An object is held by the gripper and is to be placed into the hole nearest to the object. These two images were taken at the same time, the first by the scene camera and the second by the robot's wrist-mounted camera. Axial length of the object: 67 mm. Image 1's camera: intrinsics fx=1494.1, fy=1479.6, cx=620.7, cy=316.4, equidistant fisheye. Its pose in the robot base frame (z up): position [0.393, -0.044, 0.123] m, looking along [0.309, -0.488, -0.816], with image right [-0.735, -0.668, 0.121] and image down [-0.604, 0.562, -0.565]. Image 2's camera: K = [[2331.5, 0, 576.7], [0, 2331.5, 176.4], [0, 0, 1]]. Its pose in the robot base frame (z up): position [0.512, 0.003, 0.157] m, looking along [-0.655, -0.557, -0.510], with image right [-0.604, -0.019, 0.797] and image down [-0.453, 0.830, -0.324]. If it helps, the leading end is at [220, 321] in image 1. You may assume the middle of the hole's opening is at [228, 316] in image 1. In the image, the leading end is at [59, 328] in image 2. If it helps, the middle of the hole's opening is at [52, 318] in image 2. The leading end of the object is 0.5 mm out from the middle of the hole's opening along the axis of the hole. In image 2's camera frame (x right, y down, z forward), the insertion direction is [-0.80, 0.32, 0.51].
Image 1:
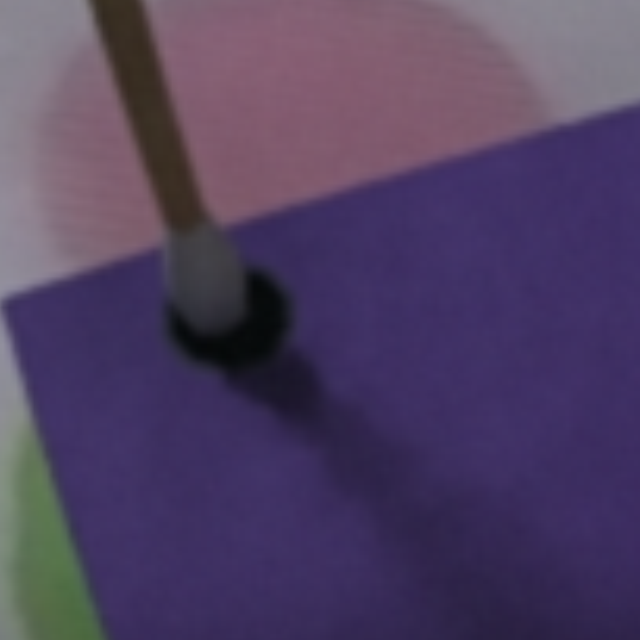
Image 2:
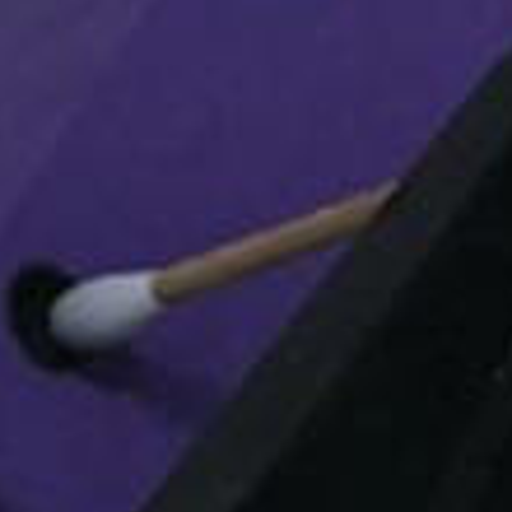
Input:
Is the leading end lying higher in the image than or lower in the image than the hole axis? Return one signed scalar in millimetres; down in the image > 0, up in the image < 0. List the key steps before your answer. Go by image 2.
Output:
Leading end at [59, 328], hole at [52, 318]
Gap along the axis ≈ 0.5 mm
Pushed straight in, it lands at [53, 330]
Its miss has a component of 11.7 px down in the image
Scale that way ≈ 16.32 px/mm
Offset = 11.7 / 16.32 = 0.7 mm
So: 0.7

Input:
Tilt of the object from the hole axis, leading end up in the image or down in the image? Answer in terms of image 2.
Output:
Up

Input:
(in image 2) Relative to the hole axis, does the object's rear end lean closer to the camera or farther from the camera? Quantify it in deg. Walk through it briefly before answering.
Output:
If it were straight, the object would be seen about 46° from end-on
It's seen about 41° from end-on
Its rear end leans 46 - 41 = 5° closer to the camera, so its leading end points farther from the camera
So: Closer, 5 degrees

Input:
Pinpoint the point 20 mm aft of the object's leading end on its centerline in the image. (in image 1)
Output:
[138, 77]

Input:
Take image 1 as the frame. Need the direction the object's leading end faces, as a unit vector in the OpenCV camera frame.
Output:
[-0.03, 0.54, 0.84]

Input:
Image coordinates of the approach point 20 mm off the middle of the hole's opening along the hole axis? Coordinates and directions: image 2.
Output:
[291, 215]

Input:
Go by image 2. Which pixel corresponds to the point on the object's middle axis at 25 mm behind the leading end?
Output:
[348, 221]

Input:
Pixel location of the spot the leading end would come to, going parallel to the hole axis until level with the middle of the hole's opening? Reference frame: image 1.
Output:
[221, 326]
